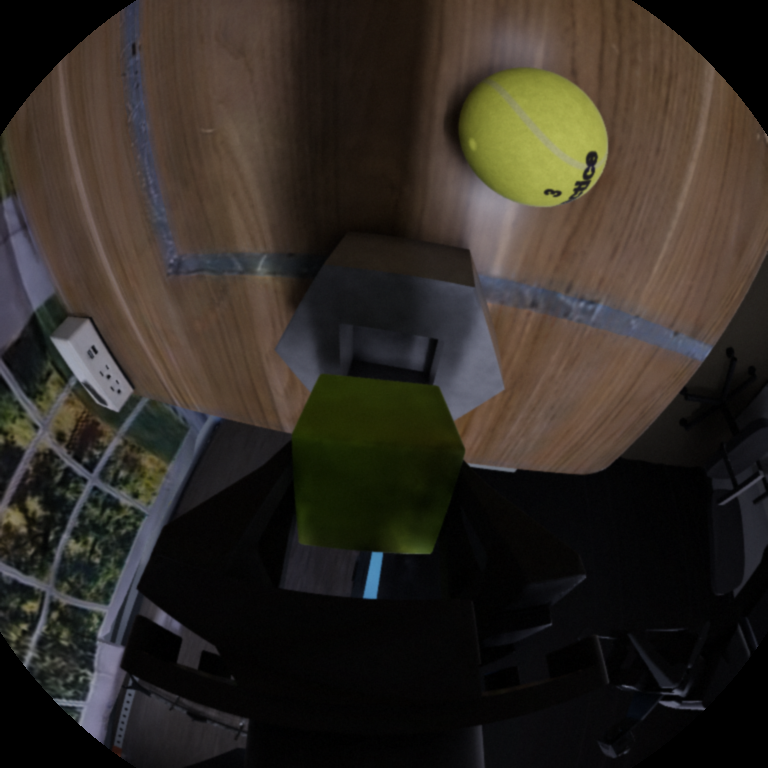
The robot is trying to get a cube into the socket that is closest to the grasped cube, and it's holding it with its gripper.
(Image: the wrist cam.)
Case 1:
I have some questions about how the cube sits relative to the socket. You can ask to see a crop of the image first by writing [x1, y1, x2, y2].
[240, 240, 590, 590]
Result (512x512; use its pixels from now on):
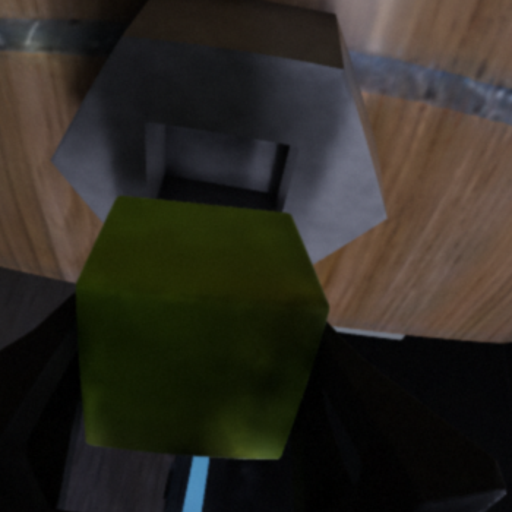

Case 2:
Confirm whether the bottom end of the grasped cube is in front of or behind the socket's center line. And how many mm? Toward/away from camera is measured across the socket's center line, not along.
in front, 1.0 mm

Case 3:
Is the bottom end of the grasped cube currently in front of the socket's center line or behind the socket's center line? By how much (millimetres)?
in front, 1.0 mm

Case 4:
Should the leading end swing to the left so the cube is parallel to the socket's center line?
no

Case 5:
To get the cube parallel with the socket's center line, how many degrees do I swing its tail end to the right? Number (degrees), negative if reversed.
-5.6

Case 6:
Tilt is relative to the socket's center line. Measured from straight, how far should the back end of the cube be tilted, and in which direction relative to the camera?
26.1°, away from the camera

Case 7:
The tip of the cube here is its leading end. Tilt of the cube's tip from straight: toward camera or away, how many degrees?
Away, 26.1°

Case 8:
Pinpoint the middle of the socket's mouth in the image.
(215, 188)

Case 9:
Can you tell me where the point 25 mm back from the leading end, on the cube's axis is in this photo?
(194, 322)

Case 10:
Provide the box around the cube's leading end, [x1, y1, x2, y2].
[113, 193, 292, 348]

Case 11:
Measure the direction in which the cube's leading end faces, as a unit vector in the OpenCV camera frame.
[-0.01, -0.39, 0.92]

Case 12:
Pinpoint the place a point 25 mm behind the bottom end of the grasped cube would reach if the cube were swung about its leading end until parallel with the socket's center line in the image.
(181, 343)

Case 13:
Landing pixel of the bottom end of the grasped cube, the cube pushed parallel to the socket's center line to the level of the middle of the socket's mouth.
(216, 187)

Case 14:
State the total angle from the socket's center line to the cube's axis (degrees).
26.6°
